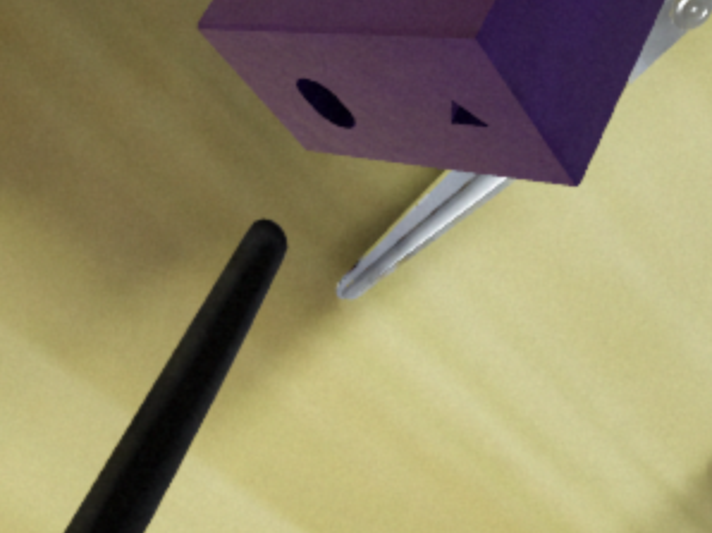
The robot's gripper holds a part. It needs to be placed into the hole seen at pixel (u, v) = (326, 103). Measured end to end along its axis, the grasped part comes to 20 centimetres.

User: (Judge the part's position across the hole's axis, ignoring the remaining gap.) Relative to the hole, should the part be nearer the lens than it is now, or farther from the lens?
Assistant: Farther

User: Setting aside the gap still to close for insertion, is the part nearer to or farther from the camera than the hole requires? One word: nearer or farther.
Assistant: nearer

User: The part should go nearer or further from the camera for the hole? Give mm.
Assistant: Further, 6.4 mm.

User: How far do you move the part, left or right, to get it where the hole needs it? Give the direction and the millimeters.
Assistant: 1.5 mm left

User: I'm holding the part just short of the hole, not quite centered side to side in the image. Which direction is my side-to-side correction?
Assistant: Leftward.
